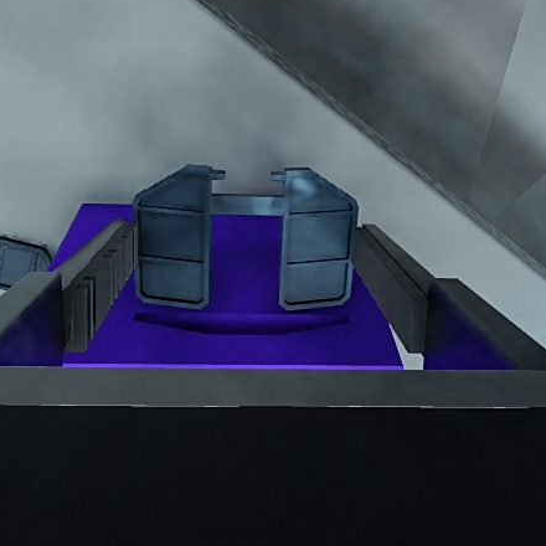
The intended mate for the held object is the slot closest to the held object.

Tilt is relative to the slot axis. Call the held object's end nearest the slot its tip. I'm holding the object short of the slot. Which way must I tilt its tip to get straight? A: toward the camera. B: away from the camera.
B
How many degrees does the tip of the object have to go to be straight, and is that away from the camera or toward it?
10°, away from the camera
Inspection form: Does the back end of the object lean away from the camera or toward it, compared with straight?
The back end leans 10° away from the camera.
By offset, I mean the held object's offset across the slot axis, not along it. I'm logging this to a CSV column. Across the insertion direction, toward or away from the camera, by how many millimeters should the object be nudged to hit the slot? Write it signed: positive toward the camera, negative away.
3
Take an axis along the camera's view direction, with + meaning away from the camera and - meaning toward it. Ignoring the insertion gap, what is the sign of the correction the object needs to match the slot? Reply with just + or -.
-
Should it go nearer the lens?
Yes
